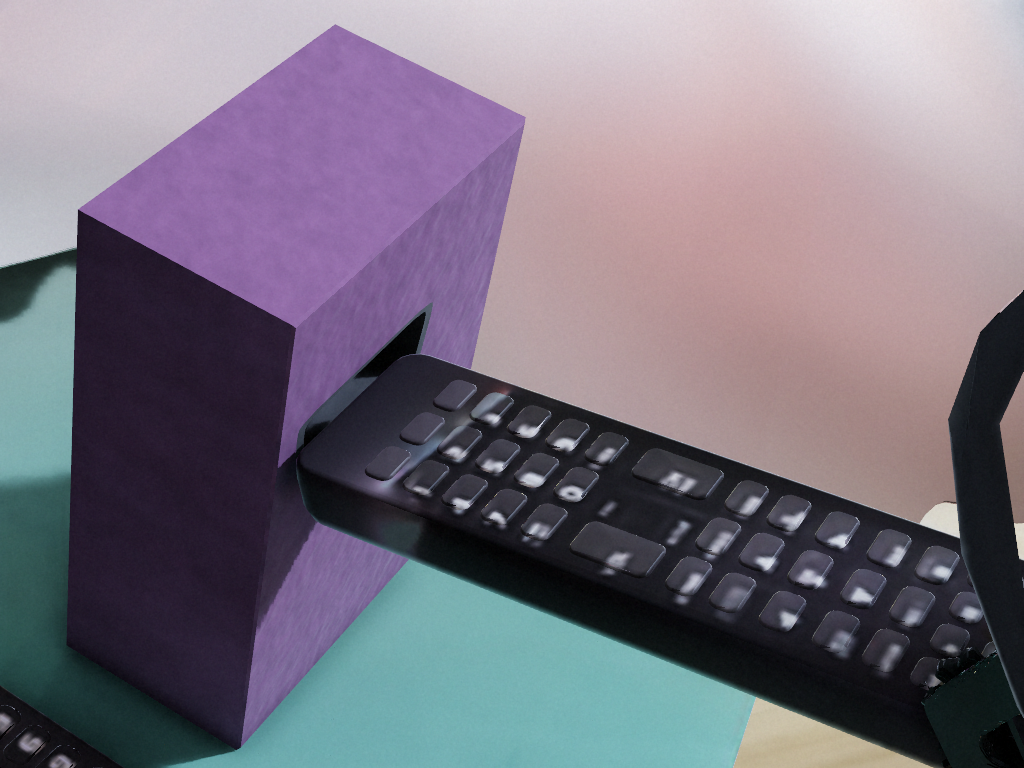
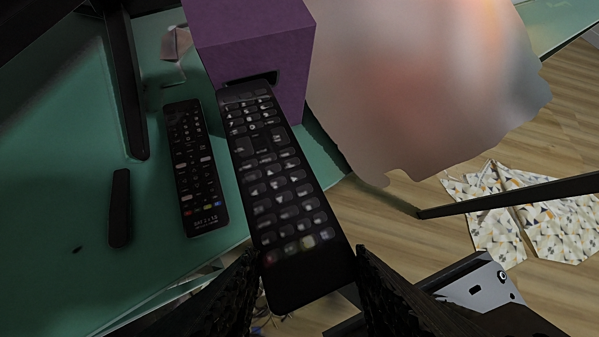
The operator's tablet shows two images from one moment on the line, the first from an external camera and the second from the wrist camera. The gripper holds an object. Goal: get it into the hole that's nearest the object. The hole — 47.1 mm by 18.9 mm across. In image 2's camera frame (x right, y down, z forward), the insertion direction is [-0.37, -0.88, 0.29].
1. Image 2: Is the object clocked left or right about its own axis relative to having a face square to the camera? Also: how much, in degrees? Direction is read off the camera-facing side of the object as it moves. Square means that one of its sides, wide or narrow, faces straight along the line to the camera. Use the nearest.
Right, 3°
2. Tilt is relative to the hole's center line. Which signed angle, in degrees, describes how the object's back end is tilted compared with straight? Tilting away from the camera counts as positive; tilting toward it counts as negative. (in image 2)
-12°
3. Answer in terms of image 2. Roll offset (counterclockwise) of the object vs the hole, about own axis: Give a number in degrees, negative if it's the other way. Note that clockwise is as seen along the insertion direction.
1
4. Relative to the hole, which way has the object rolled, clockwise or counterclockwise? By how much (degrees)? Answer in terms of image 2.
Counterclockwise, 1°
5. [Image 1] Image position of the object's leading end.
(350, 431)
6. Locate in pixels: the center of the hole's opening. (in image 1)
(363, 394)
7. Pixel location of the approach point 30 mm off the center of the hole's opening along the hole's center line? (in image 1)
(481, 458)
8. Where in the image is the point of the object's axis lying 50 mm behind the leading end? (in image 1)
(556, 508)
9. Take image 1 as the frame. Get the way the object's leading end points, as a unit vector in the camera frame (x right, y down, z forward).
[-0.86, -0.30, 0.41]
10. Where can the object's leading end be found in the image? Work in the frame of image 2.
(242, 90)
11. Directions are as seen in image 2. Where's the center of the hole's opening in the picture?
(252, 84)
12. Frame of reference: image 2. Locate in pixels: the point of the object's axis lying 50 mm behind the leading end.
(257, 129)
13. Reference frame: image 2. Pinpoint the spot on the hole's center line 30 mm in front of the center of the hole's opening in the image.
(263, 110)
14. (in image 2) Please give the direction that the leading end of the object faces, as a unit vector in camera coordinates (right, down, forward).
[-0.37, -0.79, 0.49]
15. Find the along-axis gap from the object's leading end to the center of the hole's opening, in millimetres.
3.8 mm
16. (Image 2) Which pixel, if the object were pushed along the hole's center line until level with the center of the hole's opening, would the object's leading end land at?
(241, 87)
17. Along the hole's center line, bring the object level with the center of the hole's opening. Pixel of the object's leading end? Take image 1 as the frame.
(335, 423)
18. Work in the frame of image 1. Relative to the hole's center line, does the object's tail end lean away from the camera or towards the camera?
Towards
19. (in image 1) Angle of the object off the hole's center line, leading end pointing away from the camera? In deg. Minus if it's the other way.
10
